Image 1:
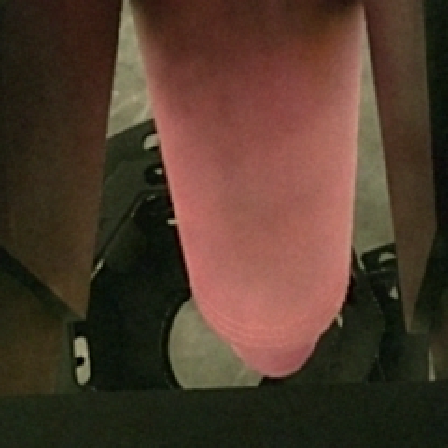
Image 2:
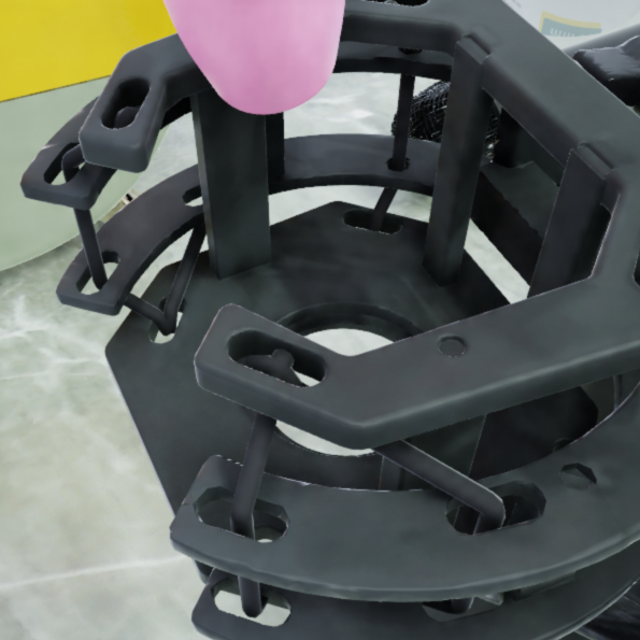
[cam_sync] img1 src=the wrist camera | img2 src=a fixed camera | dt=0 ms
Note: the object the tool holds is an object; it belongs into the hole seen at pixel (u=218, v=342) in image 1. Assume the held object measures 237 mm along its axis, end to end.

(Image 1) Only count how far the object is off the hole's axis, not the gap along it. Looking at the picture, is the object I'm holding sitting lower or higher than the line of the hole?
lower
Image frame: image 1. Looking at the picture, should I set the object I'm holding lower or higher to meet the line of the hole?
higher
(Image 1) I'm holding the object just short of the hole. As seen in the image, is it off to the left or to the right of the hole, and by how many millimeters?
To the right, 15.6 mm
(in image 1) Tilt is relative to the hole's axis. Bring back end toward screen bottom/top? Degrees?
Toward screen bottom, 13°
